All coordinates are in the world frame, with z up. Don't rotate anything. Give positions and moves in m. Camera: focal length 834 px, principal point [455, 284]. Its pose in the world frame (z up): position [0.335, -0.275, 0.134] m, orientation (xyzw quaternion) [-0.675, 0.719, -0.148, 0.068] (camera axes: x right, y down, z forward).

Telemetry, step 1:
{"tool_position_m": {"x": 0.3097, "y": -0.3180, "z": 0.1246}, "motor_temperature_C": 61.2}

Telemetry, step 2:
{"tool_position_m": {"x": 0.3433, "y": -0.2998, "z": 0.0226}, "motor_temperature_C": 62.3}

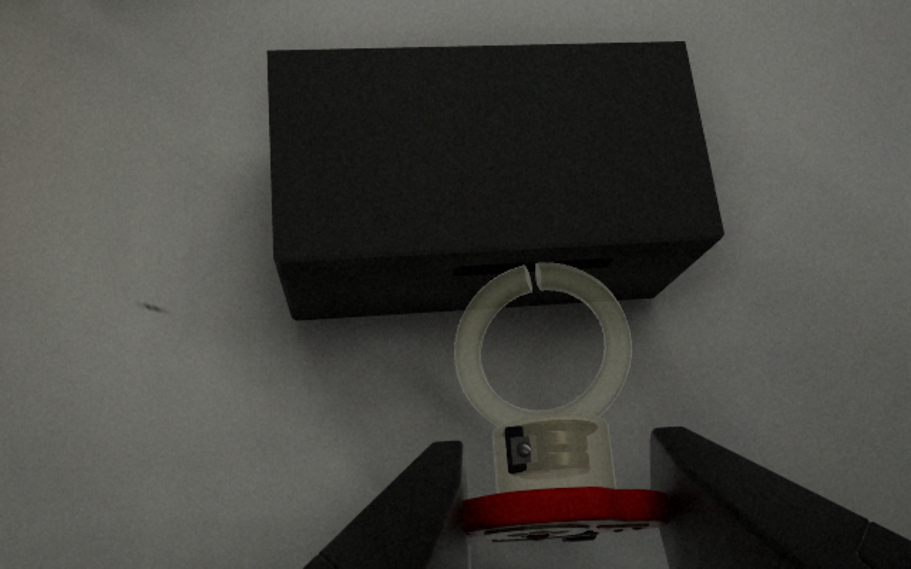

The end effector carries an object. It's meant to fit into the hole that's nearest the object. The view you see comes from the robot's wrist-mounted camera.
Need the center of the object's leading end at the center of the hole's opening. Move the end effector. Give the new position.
{"x": 0.3464, "y": -0.3021, "z": 0.0131}

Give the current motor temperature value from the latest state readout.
62.3 C
